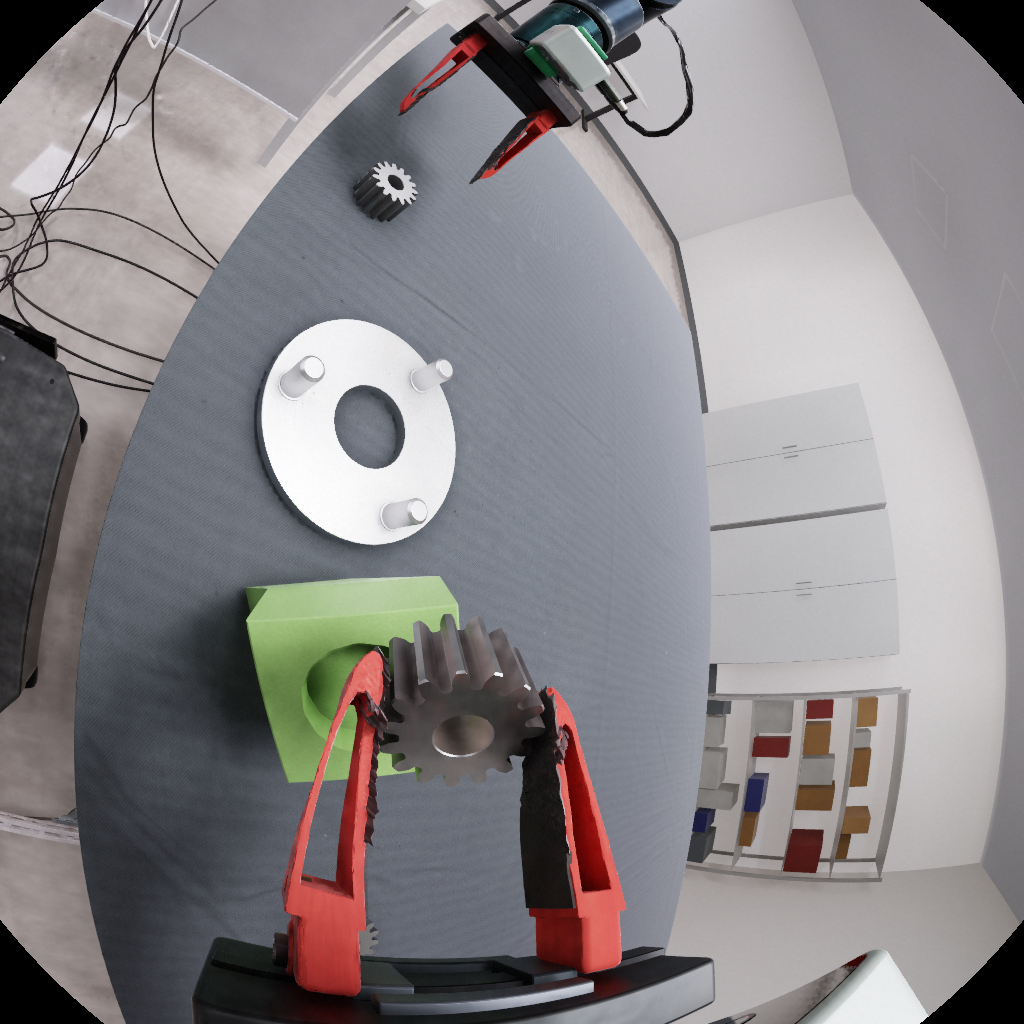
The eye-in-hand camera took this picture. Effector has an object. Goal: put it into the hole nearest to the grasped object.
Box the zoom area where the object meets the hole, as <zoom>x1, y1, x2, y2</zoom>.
<zoom>190, 480, 570, 860</zoom>
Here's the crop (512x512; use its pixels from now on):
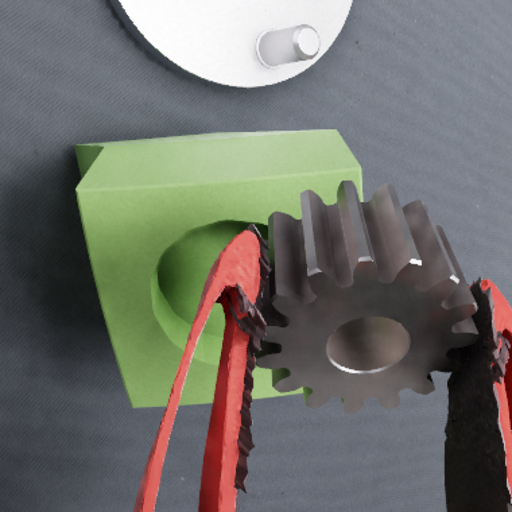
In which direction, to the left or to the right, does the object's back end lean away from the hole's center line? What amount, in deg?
5° left
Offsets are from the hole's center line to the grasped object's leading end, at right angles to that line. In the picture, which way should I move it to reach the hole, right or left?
left
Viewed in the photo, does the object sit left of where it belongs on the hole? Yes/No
No
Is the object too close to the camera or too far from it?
Too close
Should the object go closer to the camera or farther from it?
Farther
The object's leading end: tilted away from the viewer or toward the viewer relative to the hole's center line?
Toward
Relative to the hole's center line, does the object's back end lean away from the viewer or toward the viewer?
Away
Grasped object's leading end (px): (350, 261)
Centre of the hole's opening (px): (237, 299)
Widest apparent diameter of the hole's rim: 174 px
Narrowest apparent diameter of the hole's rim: 148 px
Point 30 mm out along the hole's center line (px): (242, 365)
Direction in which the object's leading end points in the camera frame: [-0.24, -0.31, 0.92]
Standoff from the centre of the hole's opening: 28.5 mm
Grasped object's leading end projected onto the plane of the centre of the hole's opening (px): (329, 213)
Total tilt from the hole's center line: 12°
